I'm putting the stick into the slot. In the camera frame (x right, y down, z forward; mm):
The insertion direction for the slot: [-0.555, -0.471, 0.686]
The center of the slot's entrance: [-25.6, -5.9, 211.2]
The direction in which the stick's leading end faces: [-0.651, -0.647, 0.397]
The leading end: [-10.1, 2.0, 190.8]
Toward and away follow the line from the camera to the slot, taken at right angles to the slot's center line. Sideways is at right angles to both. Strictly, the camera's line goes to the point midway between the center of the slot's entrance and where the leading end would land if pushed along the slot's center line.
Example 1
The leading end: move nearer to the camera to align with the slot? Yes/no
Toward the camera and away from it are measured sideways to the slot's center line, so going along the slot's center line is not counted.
No
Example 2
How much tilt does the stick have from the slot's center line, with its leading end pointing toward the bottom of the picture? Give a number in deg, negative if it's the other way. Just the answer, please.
-3
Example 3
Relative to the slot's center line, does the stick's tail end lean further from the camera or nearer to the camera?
Further
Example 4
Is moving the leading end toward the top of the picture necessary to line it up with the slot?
No
